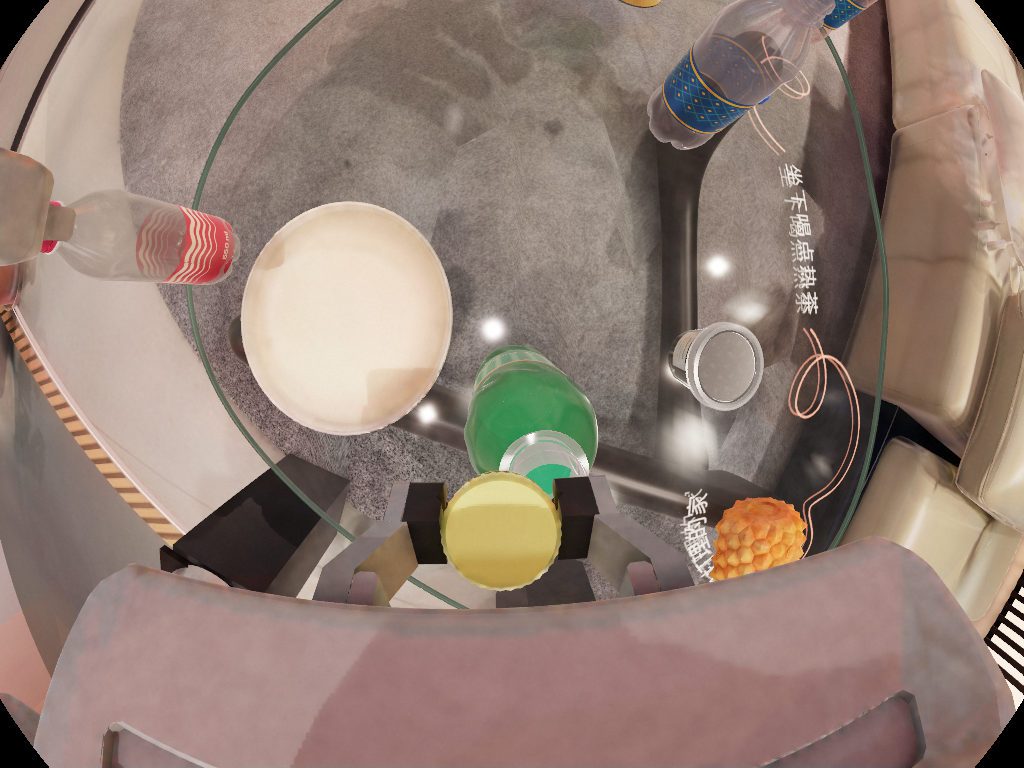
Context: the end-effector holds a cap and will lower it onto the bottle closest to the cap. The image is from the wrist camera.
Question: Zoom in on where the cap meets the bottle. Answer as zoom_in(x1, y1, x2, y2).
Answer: zoom_in(370, 400, 660, 690)
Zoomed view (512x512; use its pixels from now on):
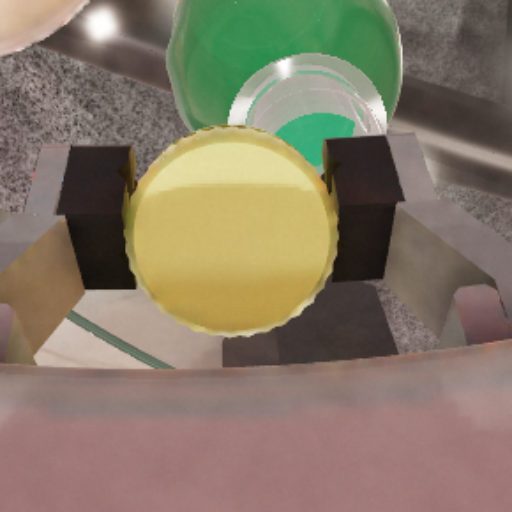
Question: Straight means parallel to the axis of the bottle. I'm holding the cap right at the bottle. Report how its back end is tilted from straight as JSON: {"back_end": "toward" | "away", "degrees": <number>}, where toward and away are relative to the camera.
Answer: {"back_end": "toward", "degrees": 20}
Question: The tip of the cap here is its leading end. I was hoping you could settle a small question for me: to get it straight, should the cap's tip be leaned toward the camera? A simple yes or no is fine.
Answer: Yes
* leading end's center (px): [231, 218]
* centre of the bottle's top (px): [319, 167]
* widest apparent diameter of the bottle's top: 139 px
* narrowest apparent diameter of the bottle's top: 122 px
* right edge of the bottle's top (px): [387, 154]
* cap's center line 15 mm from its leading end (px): [231, 233]
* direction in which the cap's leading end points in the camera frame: [-0.03, 0.18, 0.98]
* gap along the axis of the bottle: 14.5 mm
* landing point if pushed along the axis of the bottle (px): [229, 179]
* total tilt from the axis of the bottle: 20 deg
